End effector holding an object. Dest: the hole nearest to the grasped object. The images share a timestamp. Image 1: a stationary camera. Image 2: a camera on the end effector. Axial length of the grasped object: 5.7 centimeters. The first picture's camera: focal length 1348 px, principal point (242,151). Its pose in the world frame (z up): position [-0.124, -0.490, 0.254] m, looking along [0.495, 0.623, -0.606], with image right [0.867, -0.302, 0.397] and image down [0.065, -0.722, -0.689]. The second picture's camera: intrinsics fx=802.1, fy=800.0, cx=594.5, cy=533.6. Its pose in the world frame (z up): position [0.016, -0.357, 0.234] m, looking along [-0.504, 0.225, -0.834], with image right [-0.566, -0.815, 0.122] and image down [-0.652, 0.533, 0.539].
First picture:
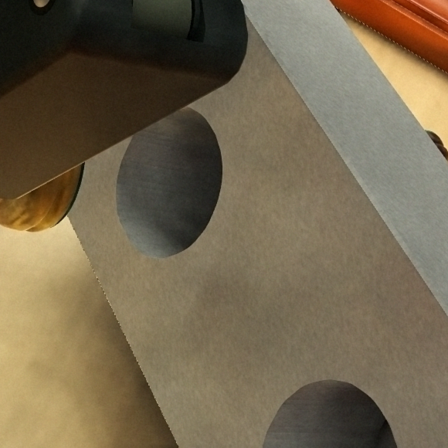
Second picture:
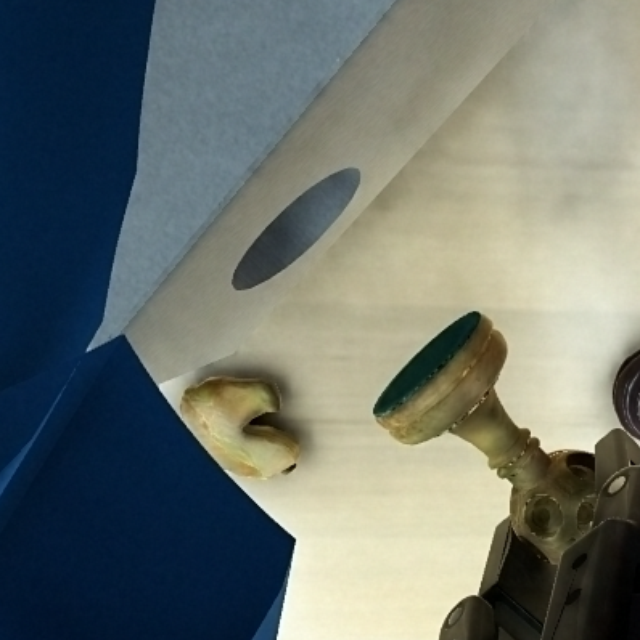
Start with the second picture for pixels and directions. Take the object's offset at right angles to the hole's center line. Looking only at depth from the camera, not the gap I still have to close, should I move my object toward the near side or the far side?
Toward the far side.

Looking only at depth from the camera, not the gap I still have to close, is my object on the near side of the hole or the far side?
It's on the near side.

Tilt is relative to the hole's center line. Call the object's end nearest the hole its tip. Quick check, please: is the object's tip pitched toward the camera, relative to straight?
Yes

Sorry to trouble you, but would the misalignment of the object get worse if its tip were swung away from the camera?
No

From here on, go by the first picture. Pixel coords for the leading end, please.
(50,153)

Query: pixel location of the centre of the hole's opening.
(167,182)

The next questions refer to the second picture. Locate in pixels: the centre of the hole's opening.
(299,230)

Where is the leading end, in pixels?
(423,361)

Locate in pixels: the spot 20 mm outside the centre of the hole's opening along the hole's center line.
(374,309)

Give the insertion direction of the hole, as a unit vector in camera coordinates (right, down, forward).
[-0.67, -0.70, -0.26]

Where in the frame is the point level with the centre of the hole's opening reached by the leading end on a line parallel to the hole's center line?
(296,227)

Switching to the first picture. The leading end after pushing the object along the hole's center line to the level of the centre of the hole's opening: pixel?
(175,176)
